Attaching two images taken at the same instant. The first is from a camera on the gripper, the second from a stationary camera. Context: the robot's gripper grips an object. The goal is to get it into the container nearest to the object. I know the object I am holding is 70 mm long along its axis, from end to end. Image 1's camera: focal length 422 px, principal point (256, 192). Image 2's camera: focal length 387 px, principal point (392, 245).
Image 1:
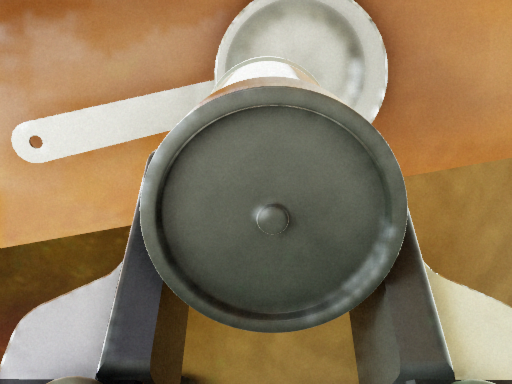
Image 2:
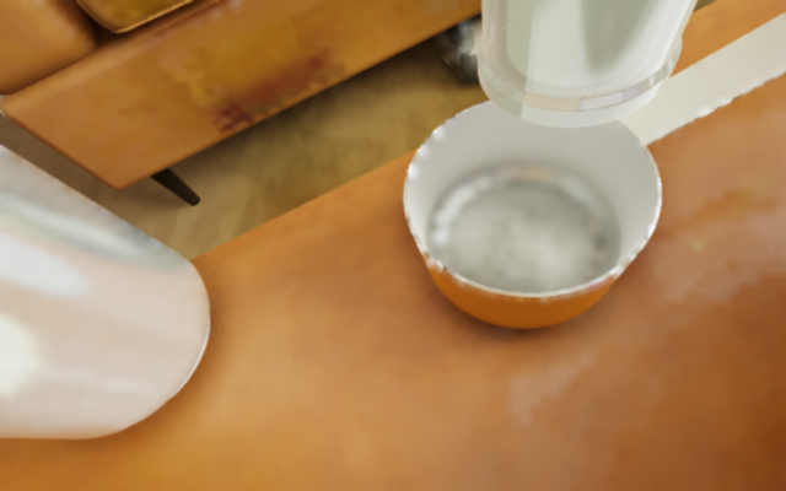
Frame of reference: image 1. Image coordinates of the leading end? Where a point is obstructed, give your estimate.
(267, 119)

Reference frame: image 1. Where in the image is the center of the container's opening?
(300, 79)

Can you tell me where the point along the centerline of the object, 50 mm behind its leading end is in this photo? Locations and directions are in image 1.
(270, 173)

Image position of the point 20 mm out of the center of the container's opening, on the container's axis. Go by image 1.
(307, 86)

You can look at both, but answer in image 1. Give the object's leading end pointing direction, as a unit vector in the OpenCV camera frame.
[0.02, -0.34, 0.94]

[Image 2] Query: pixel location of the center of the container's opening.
(522, 181)

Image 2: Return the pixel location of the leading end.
(568, 61)

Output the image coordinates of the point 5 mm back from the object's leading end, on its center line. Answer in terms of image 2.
(573, 36)

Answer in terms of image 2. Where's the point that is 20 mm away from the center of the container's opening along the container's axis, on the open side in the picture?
(528, 115)

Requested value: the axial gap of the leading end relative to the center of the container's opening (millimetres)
20.9 mm

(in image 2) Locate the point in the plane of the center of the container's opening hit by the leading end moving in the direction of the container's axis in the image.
(554, 138)

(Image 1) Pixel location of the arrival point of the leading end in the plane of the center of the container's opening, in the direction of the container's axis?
(266, 108)

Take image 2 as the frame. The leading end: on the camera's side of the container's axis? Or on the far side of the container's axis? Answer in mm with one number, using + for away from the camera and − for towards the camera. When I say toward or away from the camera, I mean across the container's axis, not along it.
+12.8

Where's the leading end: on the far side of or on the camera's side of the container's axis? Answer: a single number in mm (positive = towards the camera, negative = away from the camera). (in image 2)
-12.8

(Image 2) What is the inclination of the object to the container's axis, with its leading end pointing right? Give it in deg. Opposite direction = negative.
0

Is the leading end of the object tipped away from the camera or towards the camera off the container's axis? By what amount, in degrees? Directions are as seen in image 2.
0°
